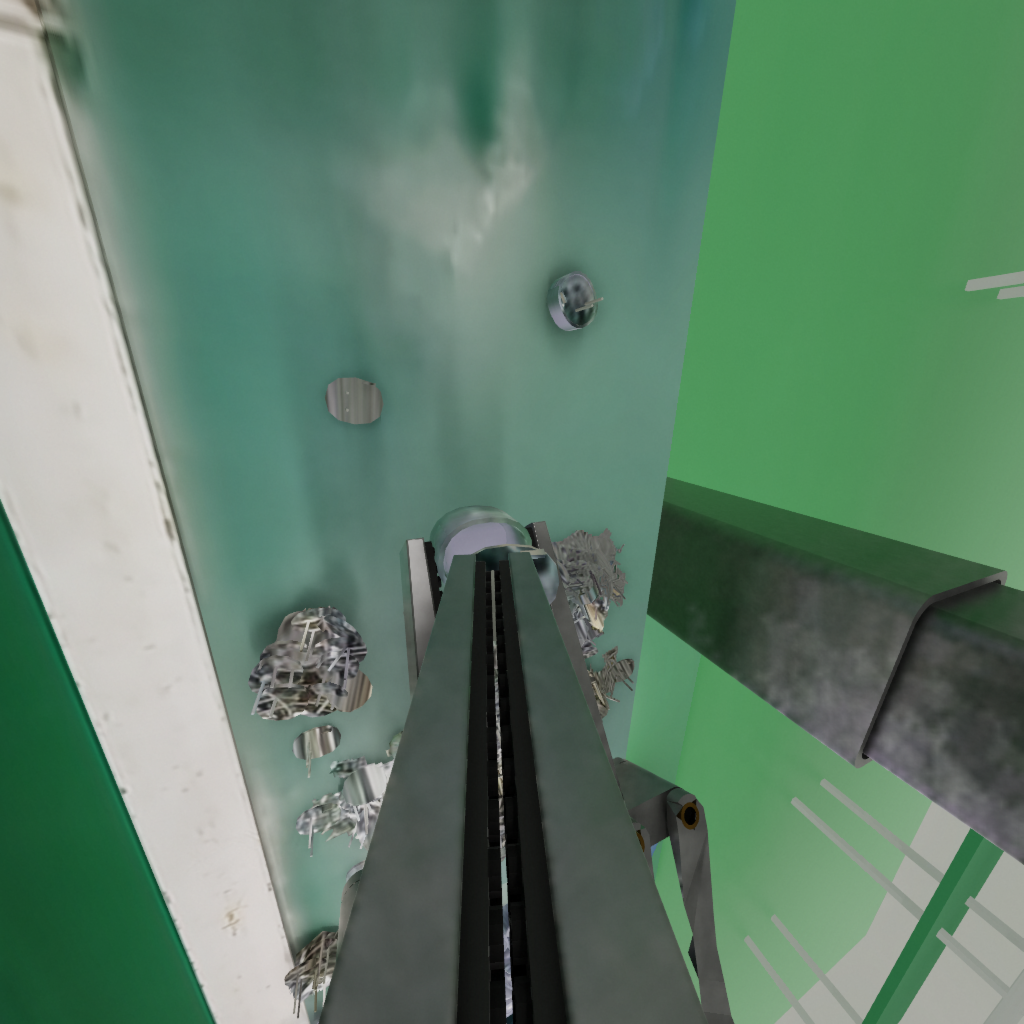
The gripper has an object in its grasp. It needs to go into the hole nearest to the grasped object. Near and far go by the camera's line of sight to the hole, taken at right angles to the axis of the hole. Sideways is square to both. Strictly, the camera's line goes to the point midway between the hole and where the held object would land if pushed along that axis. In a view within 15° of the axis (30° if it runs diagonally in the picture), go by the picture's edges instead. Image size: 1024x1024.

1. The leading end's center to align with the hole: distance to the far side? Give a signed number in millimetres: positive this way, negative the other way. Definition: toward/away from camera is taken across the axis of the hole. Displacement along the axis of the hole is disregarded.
0

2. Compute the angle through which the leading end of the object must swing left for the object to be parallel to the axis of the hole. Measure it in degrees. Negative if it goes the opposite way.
+17
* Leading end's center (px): [508, 581]
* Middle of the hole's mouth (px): [487, 558]
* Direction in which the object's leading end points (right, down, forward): [-0.07, -0.35, 0.94]
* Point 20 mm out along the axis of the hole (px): [517, 593]
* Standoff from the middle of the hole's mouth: 15 mm
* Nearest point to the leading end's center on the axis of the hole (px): [508, 582]
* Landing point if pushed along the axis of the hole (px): [487, 557]
